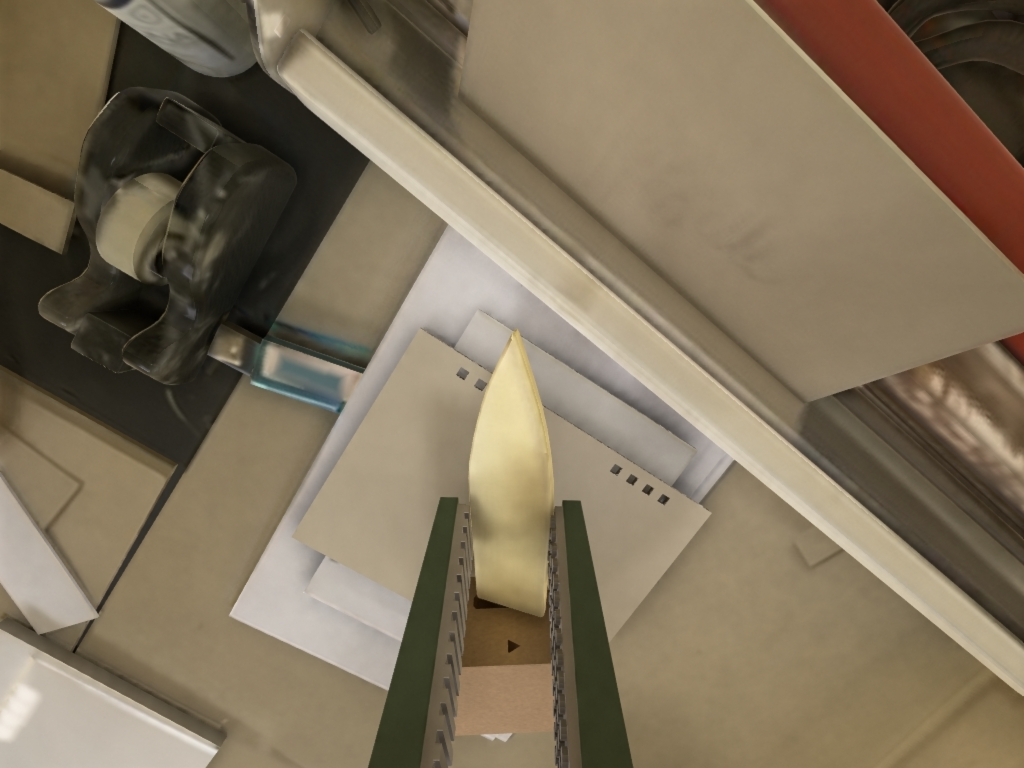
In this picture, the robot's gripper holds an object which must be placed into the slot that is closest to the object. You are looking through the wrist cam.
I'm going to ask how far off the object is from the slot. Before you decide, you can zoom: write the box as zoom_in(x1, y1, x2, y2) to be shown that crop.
zoom_in(360, 380, 690, 710)
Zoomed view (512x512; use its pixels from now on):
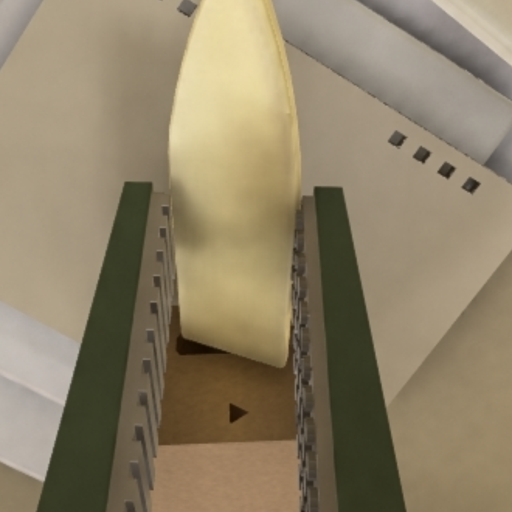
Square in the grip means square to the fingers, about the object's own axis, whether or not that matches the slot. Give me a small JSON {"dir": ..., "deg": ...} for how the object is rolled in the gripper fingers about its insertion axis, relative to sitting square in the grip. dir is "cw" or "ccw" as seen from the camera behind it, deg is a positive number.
{"dir": "cw", "deg": 16}
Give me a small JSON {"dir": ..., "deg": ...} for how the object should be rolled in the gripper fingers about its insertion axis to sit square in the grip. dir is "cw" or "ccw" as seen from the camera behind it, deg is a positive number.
{"dir": "ccw", "deg": 16}
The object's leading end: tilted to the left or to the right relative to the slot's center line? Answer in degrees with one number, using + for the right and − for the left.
-1
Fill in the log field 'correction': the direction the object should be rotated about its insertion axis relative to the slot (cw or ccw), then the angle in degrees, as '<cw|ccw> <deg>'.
ccw 20
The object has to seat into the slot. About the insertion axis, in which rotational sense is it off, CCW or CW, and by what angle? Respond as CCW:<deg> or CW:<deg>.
CW:20
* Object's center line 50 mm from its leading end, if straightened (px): [229, 167]
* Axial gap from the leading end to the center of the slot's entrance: 0.6 mm
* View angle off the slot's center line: 35°
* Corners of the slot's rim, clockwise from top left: [176, 333], [289, 329], [292, 350], [175, 355]
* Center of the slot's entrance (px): [233, 342]
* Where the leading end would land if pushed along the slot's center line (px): [233, 349]
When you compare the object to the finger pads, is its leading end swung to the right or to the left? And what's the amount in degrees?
0°
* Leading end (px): [233, 347]
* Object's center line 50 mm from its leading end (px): [234, 180]
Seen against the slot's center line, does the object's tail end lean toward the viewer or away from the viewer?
Toward
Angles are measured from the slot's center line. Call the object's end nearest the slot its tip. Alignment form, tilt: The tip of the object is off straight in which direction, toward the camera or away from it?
The tip is off straight by 4° away from the camera.
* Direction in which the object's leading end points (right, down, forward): [0.00, 0.83, 0.56]
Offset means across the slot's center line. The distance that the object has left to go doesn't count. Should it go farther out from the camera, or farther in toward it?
Farther out from the camera, 1.6 mm.
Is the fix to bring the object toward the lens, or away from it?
Away from the lens, 1.6 mm.
